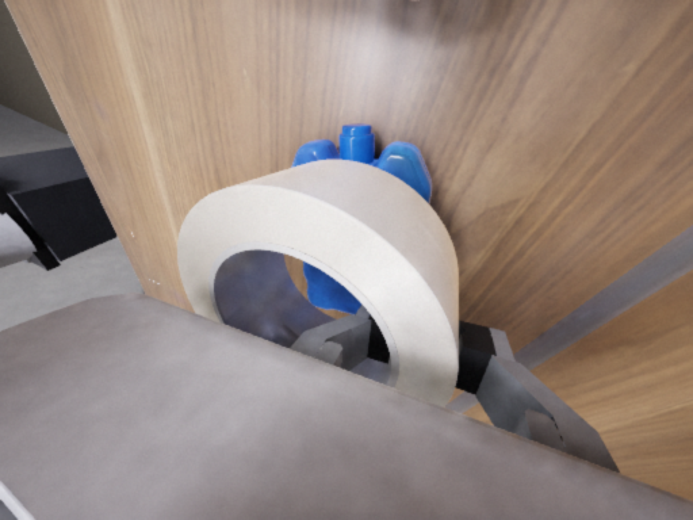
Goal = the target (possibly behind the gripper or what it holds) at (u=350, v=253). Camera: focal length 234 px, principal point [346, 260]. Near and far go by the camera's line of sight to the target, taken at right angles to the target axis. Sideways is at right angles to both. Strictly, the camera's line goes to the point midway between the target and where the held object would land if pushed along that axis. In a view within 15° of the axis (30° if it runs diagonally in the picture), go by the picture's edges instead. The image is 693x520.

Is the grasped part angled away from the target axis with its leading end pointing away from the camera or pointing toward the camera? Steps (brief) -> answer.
If it were straight, the grasped part would be seen about 43° from end-on
It's seen about 41° from end-on
Its rear end leans 43 - 41 = 2° toward the camera, so its leading end points away from the camera
=> away
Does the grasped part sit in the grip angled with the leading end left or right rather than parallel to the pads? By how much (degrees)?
0°
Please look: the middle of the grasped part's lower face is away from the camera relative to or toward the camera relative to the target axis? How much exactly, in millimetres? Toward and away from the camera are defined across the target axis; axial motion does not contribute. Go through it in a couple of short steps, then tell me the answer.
Leading end at [342, 271], target at [350, 253]
Gap along the axis ≈ 29.2 mm
Pushed straight on, it lands at [358, 245]
Its miss has a component of 11.3 px toward the camera
Scale that way ≈ 1.2 px/mm
Offset = 11.3 / 1.2 = 9.4 mm
=> toward, 9.4 mm
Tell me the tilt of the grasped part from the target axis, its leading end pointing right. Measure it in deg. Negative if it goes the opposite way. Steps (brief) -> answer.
Leading end at [342, 271]
30 mm back along its center line: [316, 306]
If it were straight, that would be at [319, 310]
The difference has a component of 4.2 px left
At about 2.19 px/mm, that's 4.2 / 2.19 = 1.9 mm
Its rear end leans asin(1.9 / 30) = 4° that way, so its leading end points right
=> 4
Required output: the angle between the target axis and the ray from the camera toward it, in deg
38°
